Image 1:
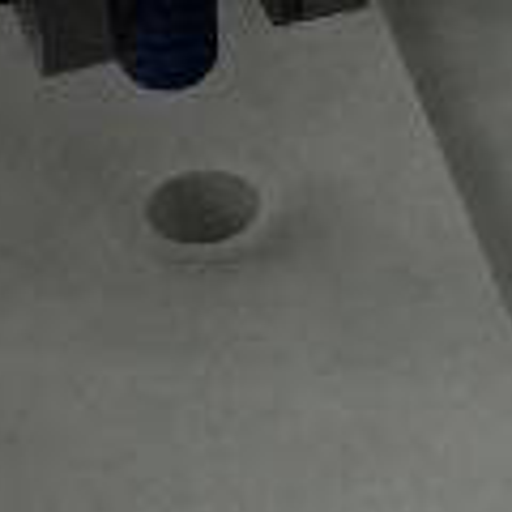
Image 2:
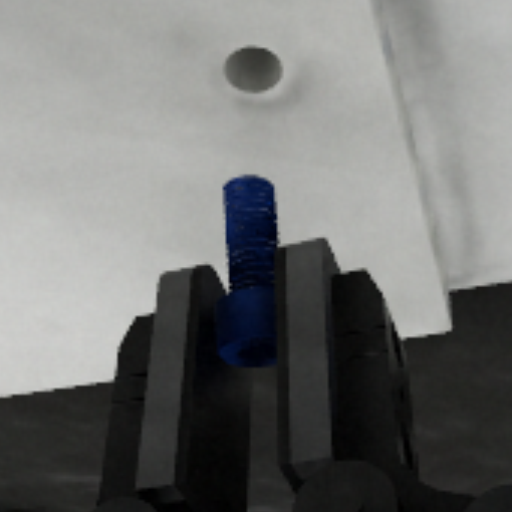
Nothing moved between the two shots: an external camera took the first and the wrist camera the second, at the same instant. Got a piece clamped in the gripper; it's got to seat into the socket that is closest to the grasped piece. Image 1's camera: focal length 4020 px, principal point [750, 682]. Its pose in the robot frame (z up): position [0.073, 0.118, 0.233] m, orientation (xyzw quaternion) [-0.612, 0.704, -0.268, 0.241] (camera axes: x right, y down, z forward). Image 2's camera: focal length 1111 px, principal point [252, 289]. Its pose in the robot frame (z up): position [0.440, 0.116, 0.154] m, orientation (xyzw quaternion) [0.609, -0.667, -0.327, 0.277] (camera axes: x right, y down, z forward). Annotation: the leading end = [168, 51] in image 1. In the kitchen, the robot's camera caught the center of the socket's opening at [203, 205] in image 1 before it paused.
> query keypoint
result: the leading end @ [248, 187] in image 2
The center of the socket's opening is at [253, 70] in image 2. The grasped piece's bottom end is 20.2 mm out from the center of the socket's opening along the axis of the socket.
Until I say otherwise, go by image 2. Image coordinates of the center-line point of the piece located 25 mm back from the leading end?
[259, 343]

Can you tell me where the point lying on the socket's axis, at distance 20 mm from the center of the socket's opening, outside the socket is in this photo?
[249, 160]

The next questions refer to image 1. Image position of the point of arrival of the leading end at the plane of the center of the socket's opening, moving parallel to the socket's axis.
[198, 248]

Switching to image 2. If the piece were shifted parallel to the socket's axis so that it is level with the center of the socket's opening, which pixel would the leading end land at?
[252, 97]

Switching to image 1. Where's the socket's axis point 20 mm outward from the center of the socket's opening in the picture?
[174, 10]

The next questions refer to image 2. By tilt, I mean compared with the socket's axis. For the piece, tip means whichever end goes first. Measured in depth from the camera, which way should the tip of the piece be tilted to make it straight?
Away from the camera

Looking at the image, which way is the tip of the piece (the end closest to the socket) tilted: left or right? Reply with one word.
left

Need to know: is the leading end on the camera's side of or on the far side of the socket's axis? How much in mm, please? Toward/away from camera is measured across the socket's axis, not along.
Far side, 5 mm

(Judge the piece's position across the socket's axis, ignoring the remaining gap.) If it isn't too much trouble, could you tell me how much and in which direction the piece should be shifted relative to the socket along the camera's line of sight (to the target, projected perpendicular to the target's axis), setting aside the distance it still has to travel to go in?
5 mm toward the camera

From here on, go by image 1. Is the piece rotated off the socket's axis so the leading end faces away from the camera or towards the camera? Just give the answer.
Away

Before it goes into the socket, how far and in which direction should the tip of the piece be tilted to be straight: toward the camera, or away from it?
16° toward the camera
